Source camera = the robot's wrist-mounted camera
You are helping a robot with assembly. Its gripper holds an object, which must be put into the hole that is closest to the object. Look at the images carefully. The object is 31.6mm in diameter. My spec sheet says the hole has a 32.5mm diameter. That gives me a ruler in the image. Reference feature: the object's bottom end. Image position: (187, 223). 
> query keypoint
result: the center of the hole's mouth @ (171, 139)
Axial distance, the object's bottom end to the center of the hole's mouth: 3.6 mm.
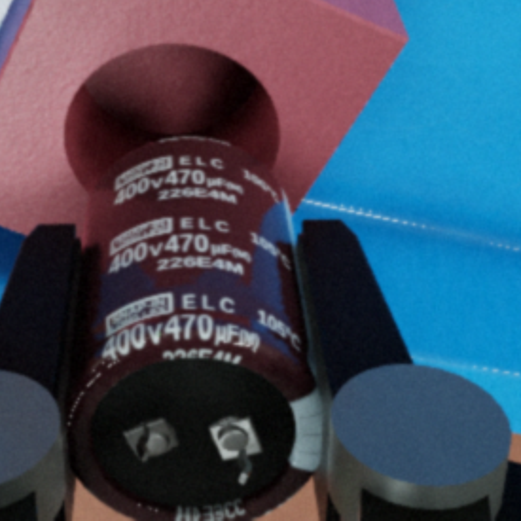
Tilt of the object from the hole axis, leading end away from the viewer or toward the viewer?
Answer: Away

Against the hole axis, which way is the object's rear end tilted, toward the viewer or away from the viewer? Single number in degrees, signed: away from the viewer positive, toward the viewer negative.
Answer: -3.9

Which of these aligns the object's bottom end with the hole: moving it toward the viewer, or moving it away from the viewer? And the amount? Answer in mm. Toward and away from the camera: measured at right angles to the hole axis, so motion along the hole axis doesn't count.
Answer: Toward, 13.1 mm

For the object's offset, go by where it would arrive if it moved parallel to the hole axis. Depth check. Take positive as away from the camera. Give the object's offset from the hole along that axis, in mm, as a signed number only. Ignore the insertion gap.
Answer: +13.1
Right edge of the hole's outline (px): (280, 137)
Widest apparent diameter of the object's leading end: 205 px
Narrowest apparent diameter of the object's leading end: 171 px
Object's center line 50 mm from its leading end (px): (194, 462)
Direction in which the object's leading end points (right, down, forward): [0.02, -0.48, 0.88]
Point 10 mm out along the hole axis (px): (171, 177)
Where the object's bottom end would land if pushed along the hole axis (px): (187, 209)
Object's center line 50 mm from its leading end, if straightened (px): (194, 483)
